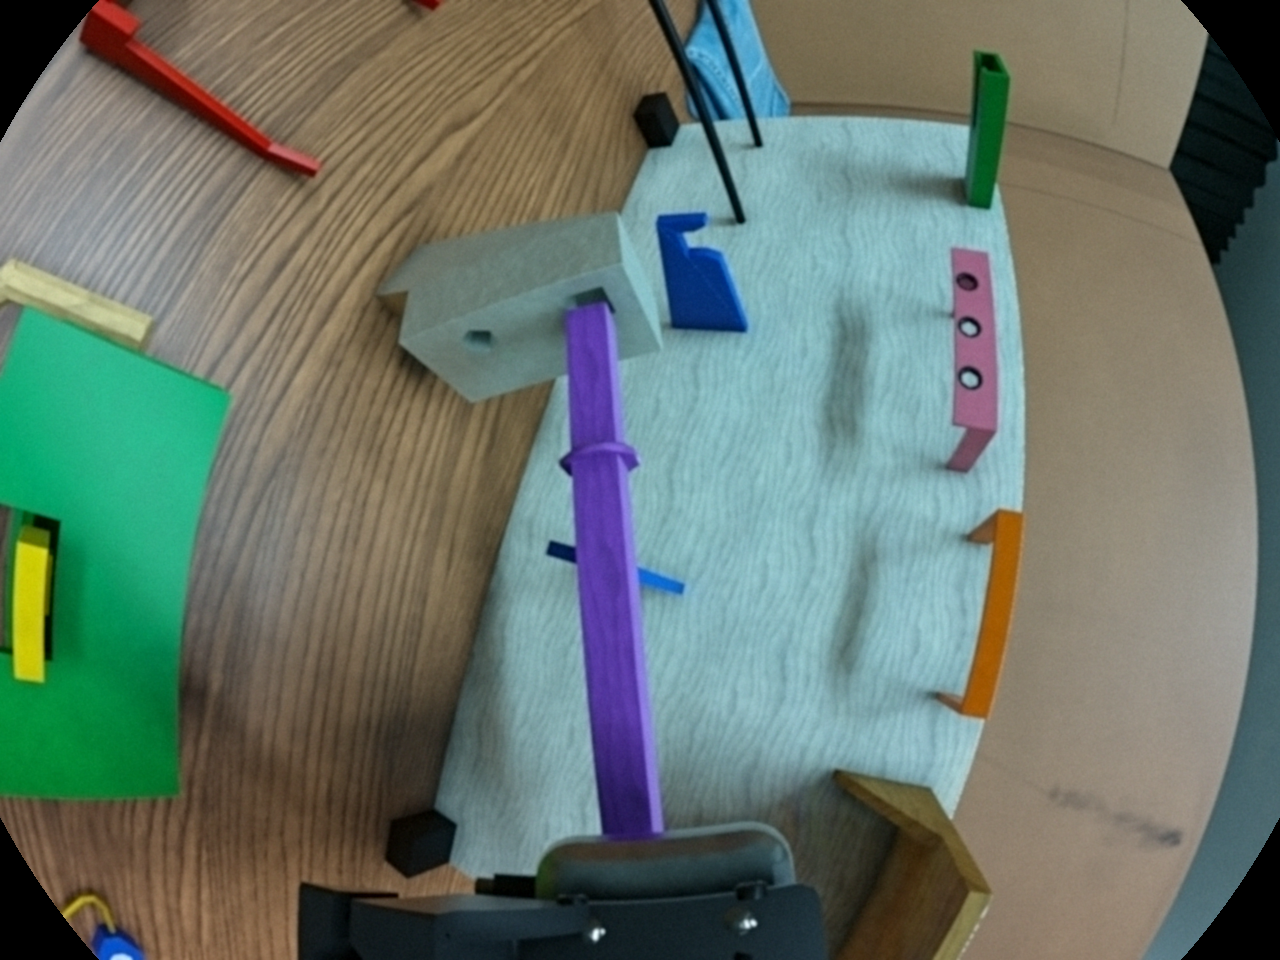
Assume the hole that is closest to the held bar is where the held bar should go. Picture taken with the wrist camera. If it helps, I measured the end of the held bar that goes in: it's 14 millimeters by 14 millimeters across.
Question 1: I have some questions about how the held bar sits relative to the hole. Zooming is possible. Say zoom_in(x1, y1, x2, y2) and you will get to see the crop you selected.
zoom_in(480, 280, 690, 490)
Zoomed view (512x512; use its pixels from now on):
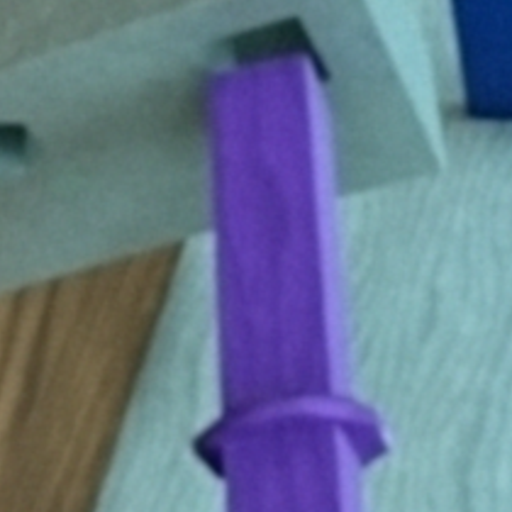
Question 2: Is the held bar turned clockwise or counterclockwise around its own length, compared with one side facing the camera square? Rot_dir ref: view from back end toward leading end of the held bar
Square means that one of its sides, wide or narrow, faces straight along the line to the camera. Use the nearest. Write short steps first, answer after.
Across its leading end, its midline runs from (223, 102) to (317, 82)
Square to the camera, that would run from (221, 95) to (319, 89)
So it's rolled about 13° counterclockwise
Answer: counterclockwise
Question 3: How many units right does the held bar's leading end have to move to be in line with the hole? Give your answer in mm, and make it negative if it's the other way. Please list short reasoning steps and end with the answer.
Leading end at (270, 92), hole at (266, 62)
Gap along the axis ≈ 2.6 mm
Pushed straight in, it lands at (269, 78)
Its miss has a component of 2.6 px right
Scale that way ≈ 6.99 px/mm
Offset = 2.6 / 6.99 = 0.4 mm
Answer: -0.4
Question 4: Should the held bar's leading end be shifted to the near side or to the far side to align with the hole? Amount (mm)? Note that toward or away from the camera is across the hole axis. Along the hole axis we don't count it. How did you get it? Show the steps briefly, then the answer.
Leading end at (270, 92), hole at (266, 62)
Gap along the axis ≈ 2.6 mm
Pushed straight in, it lands at (269, 78)
Its miss has a component of 16.3 px to the far side
Scale that way ≈ 4.52 px/mm
Offset = 16.3 / 4.52 = 3.6 mm
Answer: 3.6 mm to the near side
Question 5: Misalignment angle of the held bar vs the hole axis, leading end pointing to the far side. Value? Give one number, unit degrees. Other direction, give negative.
-1
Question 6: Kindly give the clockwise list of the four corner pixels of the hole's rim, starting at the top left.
(195, 45), (298, 14), (333, 79), (236, 106)
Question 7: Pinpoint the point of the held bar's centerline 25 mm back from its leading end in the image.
(278, 237)
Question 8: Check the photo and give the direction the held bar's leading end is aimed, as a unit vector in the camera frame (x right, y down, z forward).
[-0.09, -0.94, 0.34]
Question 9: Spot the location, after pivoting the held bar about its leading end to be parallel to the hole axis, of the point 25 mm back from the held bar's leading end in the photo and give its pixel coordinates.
(279, 235)
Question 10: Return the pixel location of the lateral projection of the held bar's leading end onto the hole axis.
(266, 76)
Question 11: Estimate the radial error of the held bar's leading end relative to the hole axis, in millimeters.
3.6
